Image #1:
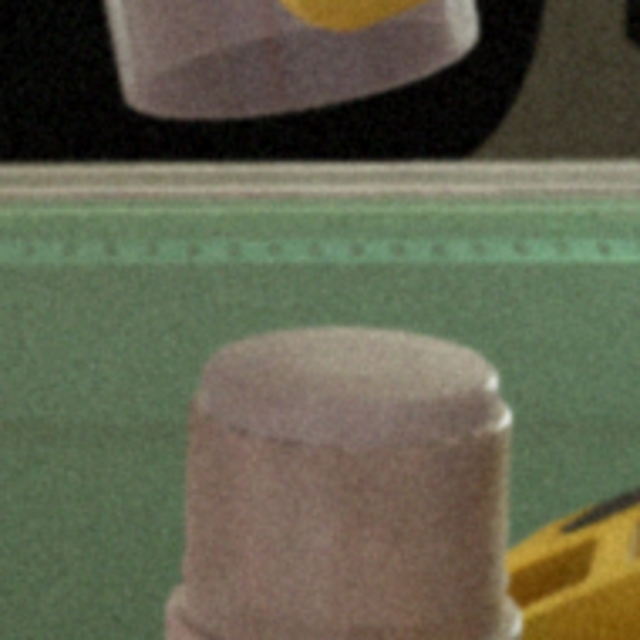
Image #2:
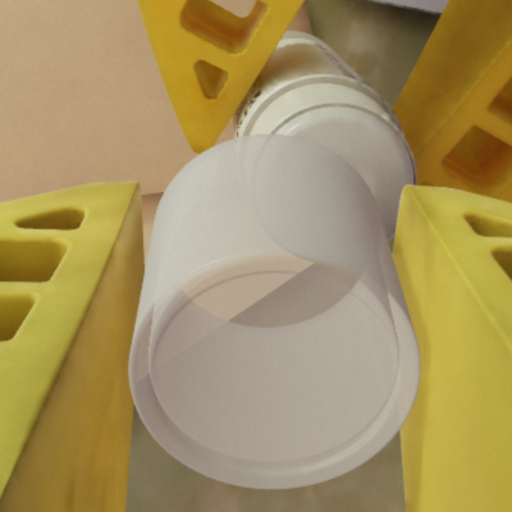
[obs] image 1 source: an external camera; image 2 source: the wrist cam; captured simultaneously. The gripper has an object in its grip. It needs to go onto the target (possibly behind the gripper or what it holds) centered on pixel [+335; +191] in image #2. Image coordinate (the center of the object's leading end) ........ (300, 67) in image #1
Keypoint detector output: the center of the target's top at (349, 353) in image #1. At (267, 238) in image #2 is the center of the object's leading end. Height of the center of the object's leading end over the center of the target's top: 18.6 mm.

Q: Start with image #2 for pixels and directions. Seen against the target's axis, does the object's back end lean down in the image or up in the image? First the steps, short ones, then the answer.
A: Leading end at (267, 238)
20 mm back along its center line: (272, 339)
If it were straight, that would be at (273, 301)
The difference has a component of 39.3 px down in the image
At about 10.08 px/mm, that's 39.3 / 10.08 = 3.9 mm
Its back end leans asin(3.9 / 20) = 11° that way, so its leading end points up in the image
Answer: down
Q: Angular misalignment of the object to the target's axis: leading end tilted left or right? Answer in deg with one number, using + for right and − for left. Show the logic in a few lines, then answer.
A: Leading end at (267, 238)
20 mm back along its center line: (272, 339)
If it were straight, that would be at (273, 301)
The difference has a component of 0.7 px left
At about 10.78 px/mm, that's 0.7 / 10.78 = 0.1 mm
Its back end leans asin(0.1 / 20) = 0° that way
Answer: 0
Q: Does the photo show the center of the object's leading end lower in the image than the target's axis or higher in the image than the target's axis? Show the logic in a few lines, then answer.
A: Leading end at (267, 238), target at (335, 191)
Gap along the axis ≈ 18.6 mm
Pushed straight on, it lands at (262, 195)
Its miss has a component of 4.6 px down in the image
Scale that way ≈ 7.49 px/mm
Offset = 4.6 / 7.49 = 0.6 mm
Answer: lower
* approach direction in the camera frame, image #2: [0.00, -0.26, 0.97]
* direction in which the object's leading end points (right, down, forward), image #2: [0.00, -0.44, 0.90]
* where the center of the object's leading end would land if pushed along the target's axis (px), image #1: (296, 323)
